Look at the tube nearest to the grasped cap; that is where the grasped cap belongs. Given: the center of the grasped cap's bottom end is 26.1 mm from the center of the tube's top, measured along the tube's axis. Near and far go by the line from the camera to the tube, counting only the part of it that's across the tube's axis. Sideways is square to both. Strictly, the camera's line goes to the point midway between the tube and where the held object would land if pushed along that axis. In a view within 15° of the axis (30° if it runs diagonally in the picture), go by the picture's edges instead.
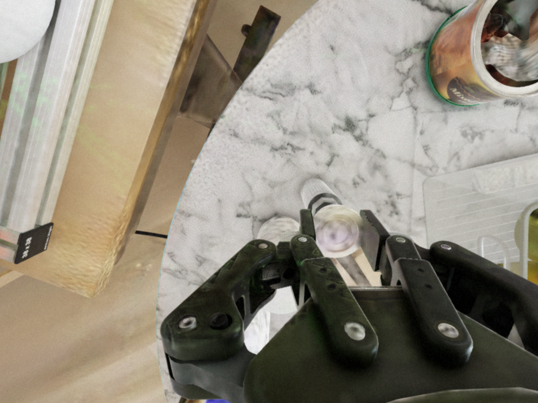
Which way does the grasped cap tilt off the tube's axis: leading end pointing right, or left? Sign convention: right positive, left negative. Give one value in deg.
7
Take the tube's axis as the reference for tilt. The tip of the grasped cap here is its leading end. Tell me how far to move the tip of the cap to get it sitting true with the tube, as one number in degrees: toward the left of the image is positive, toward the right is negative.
7°
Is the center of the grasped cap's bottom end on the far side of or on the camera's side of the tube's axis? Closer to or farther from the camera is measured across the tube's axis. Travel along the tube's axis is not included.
camera's side
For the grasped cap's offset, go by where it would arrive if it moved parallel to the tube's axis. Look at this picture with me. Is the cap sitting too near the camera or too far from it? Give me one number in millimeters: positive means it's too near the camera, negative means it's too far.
+2 mm
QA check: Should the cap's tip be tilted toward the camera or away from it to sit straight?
The tip should be tilted 6° away from the camera.
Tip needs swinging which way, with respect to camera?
Away from the camera.
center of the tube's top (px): (327, 214)
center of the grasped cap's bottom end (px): (333, 224)
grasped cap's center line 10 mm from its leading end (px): (336, 231)
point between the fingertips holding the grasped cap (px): (333, 222)
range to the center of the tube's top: 19.9 cm
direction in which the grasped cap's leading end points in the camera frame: [0.02, -0.39, 0.92]
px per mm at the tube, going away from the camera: 1.3
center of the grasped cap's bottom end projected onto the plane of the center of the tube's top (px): (327, 212)
